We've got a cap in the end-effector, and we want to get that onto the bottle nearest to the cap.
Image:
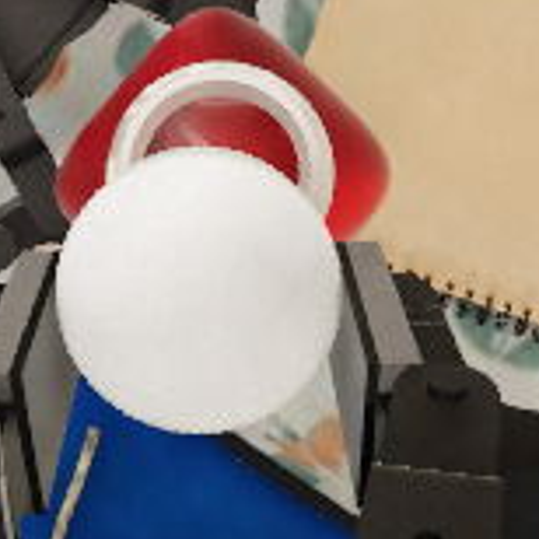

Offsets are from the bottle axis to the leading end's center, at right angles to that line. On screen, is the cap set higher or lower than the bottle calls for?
lower
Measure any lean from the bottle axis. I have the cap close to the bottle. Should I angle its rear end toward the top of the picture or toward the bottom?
Top
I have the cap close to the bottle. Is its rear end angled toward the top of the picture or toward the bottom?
Bottom
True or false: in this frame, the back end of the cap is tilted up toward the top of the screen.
False
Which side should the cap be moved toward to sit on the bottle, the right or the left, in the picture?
right
